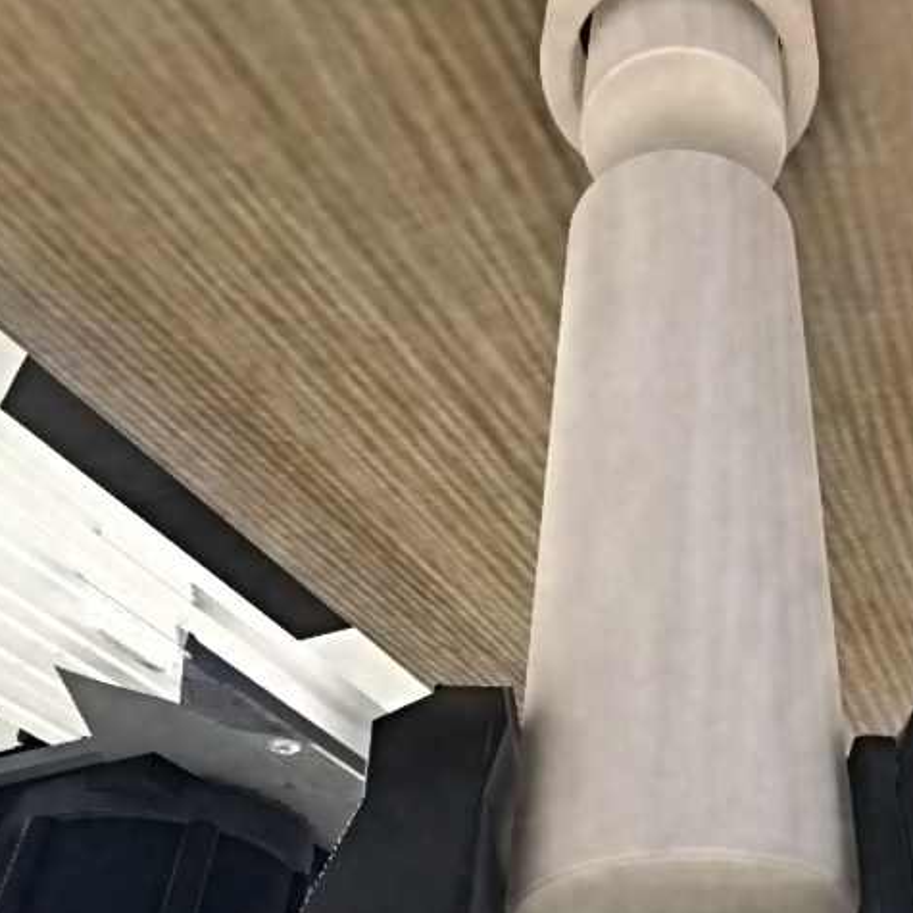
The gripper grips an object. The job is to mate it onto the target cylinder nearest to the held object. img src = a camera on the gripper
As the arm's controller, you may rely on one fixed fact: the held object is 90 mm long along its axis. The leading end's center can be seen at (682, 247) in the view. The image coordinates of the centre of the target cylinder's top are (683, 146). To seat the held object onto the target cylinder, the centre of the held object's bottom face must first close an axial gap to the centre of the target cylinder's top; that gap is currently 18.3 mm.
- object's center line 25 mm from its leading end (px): (682, 379)
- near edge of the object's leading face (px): (684, 148)
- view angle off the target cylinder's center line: 33 deg
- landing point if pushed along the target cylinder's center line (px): (683, 166)

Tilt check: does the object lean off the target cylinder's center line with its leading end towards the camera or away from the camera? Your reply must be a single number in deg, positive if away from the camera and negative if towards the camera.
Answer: 1

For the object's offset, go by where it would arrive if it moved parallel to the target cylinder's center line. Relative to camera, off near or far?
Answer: Far

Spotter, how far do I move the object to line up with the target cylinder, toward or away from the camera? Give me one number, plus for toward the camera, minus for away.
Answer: +3.2 mm
